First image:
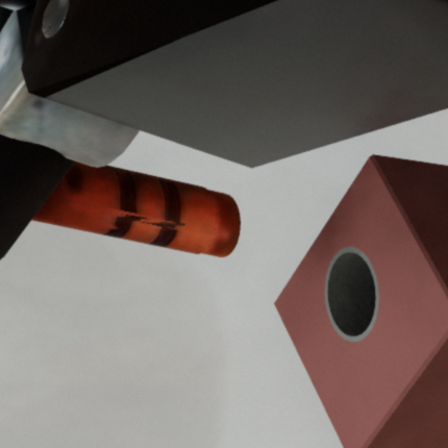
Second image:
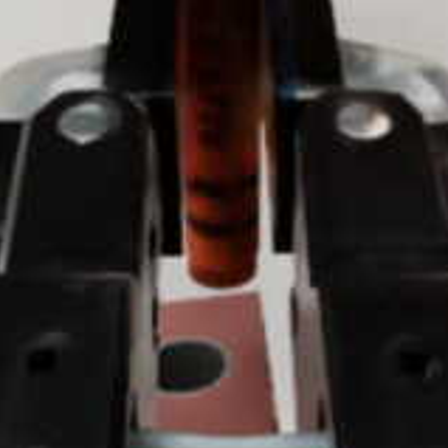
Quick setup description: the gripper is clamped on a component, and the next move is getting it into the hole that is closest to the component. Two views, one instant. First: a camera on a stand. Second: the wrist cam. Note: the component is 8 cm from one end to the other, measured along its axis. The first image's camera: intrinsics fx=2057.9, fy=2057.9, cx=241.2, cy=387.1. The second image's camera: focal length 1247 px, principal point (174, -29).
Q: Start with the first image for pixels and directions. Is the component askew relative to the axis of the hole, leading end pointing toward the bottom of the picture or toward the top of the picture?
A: Down

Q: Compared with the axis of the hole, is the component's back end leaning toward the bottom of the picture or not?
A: No

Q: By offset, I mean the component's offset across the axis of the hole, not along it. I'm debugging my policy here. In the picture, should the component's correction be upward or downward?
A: Downward

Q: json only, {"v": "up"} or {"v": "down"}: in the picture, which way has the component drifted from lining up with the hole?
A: {"v": "up"}

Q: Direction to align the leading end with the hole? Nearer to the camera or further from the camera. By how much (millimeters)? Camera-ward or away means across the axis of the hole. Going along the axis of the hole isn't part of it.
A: 4.1 mm nearer

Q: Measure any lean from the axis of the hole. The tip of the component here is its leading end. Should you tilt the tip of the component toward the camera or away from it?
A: away
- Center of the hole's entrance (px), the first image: (351, 294)
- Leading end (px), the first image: (227, 226)
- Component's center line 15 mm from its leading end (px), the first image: (127, 204)
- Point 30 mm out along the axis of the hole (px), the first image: (165, 275)
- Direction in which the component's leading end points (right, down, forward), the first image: [0.86, 0.15, 0.48]
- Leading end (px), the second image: (222, 272)
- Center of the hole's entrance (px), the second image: (184, 366)
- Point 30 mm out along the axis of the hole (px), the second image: (154, 202)
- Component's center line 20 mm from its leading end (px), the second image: (222, 153)
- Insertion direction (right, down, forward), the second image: [0.14, 0.89, 0.44]
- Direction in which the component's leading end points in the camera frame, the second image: [0.02, 0.89, 0.45]
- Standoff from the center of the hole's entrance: 18.7 mm
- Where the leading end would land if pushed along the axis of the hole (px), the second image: (238, 373)
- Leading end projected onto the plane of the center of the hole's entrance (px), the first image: (339, 239)

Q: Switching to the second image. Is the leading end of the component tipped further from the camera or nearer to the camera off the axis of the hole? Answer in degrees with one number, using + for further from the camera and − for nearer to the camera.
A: 1
